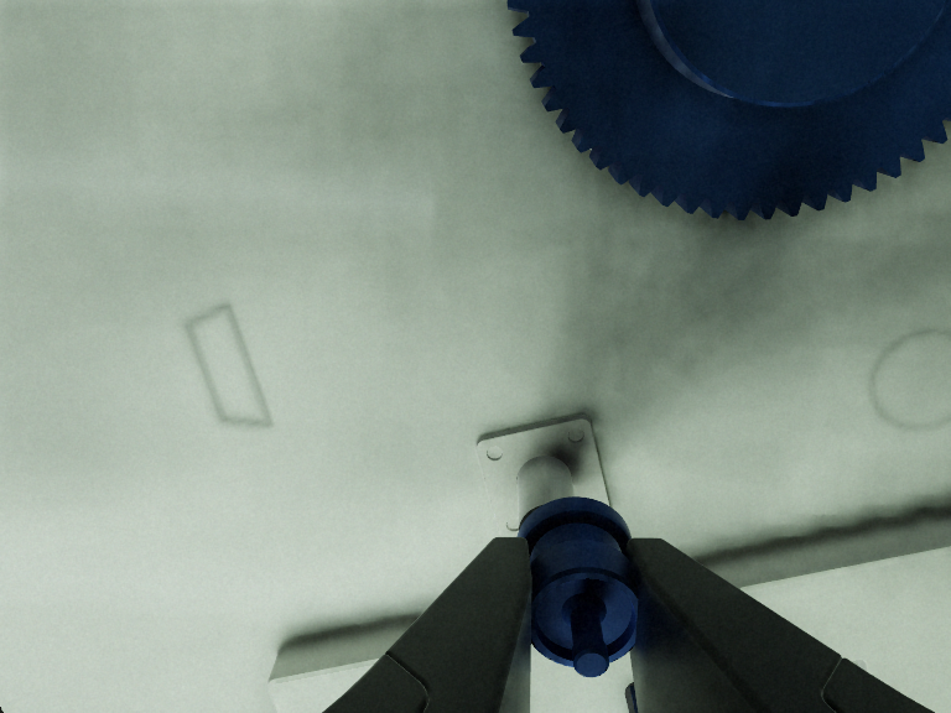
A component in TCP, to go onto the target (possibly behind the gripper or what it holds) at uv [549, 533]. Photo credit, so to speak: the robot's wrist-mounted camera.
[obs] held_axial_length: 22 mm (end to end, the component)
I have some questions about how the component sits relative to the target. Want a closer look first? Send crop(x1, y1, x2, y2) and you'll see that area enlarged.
crop(460, 453, 720, 713)
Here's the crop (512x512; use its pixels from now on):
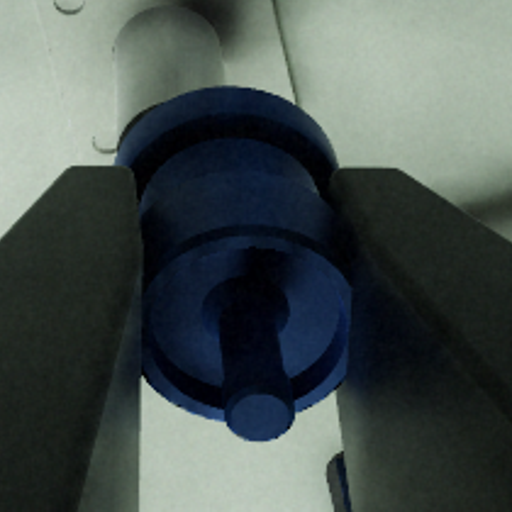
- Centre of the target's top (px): (177, 159)
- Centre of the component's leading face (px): (224, 181)
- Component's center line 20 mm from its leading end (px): (253, 386)
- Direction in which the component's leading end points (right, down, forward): [0.02, -0.35, 0.94]
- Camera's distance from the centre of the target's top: 12.3 cm
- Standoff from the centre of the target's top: 6 mm
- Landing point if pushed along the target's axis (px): (217, 131)
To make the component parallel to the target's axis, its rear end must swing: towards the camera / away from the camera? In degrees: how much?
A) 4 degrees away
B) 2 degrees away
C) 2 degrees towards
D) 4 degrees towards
C
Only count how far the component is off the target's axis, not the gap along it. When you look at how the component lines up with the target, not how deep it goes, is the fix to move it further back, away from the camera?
Yes
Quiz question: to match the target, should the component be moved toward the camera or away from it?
Away from it
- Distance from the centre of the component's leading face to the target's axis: 3 mm
